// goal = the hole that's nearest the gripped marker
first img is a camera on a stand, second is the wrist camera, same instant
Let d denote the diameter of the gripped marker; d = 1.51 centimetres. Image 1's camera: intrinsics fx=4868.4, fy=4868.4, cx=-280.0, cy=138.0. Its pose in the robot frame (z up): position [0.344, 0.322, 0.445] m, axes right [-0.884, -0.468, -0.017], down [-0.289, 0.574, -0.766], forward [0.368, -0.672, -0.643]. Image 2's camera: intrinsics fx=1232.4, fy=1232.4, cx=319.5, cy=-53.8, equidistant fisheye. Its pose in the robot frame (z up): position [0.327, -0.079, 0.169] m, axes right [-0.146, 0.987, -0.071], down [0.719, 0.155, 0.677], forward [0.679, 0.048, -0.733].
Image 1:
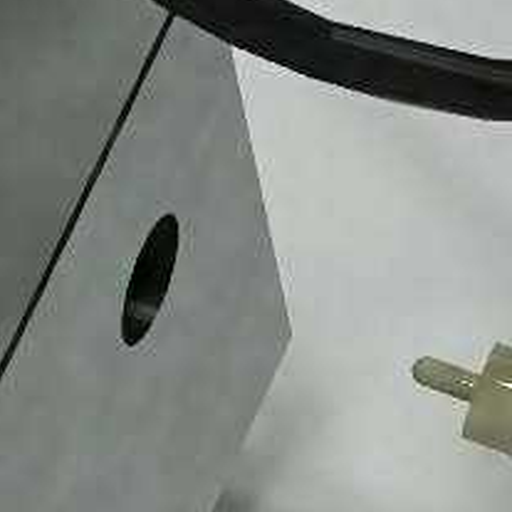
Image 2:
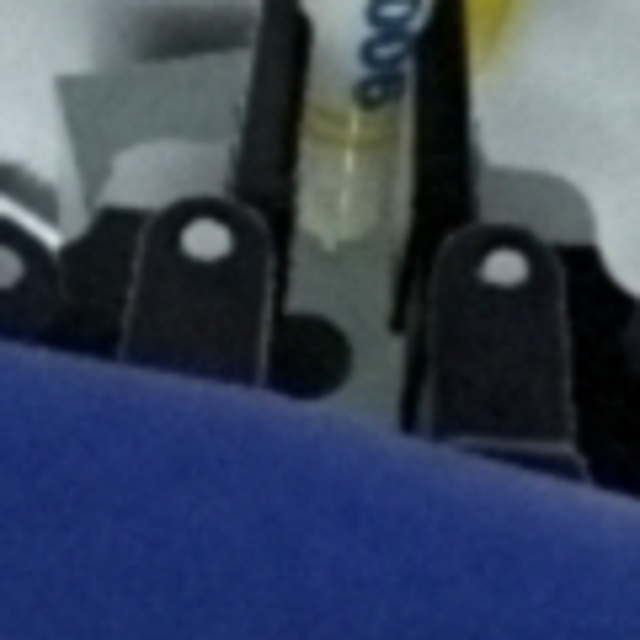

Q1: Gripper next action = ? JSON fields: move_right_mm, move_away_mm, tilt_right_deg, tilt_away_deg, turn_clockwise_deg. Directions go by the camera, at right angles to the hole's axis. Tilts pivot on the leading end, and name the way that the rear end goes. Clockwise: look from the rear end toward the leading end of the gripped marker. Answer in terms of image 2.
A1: {"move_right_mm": 0.7, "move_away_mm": -0.5, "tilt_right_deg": 5, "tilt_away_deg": -6, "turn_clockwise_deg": 0}
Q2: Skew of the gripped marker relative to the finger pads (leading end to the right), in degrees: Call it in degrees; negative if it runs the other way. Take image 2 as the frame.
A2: -1
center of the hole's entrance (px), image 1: x=150, y=279
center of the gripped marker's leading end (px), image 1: x=412, y=366
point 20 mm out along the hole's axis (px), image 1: x=314, y=333
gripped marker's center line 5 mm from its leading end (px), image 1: x=455, y=382
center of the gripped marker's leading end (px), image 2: x=331, y=245
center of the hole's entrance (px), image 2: x=303, y=355
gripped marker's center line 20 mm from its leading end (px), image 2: x=345, y=142
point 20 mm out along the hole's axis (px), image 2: x=322, y=292
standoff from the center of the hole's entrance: 31.6 mm
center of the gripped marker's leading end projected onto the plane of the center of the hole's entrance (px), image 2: x=300, y=351
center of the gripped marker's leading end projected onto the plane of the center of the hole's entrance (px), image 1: x=152, y=280
